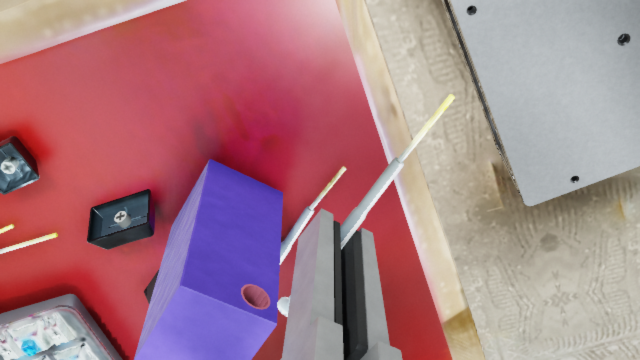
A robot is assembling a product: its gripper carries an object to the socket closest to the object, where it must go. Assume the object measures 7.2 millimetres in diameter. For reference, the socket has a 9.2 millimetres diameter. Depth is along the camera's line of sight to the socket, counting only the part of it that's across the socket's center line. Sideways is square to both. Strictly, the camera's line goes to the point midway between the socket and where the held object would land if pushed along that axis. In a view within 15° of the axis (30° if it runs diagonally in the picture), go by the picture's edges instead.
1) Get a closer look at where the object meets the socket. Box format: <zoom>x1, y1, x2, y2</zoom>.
<zoom>220, 230, 350, 360</zoom>
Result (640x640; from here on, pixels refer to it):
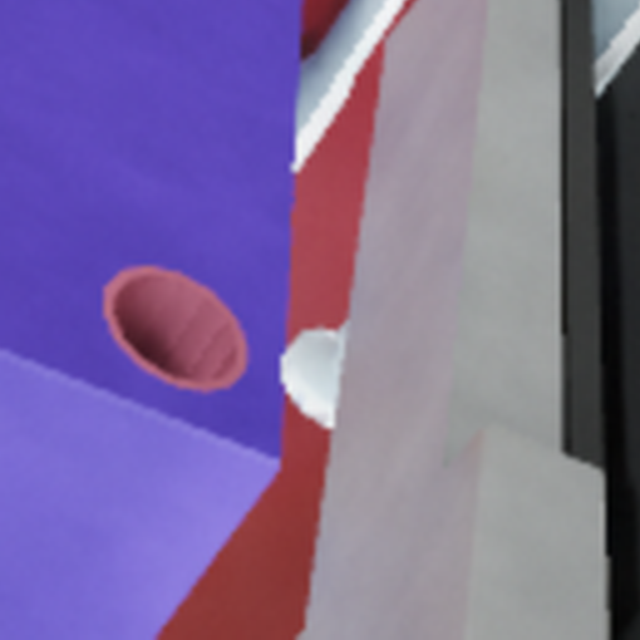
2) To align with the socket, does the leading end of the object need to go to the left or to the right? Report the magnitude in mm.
10.3 mm left
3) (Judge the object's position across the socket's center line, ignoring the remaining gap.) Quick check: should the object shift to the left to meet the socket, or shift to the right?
It should shift to the left.
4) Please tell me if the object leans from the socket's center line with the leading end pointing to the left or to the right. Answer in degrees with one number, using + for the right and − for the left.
-1.0
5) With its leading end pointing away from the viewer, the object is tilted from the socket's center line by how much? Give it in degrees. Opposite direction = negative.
-1.1
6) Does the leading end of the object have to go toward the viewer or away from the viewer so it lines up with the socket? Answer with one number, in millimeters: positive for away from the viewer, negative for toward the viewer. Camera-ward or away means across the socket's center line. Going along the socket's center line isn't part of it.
4.0
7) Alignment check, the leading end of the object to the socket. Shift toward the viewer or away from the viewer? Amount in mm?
4.0 mm away
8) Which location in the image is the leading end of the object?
(325, 392)
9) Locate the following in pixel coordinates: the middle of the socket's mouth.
(176, 327)
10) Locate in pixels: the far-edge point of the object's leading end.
(344, 364)
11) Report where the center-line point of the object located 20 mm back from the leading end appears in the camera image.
(489, 180)
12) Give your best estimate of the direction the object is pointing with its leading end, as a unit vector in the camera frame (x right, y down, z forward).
[-0.52, 0.73, 0.44]
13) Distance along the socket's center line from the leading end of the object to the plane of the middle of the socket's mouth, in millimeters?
6.0 mm
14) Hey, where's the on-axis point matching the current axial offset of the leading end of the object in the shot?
(218, 266)
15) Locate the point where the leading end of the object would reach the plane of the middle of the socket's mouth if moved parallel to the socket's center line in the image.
(281, 452)
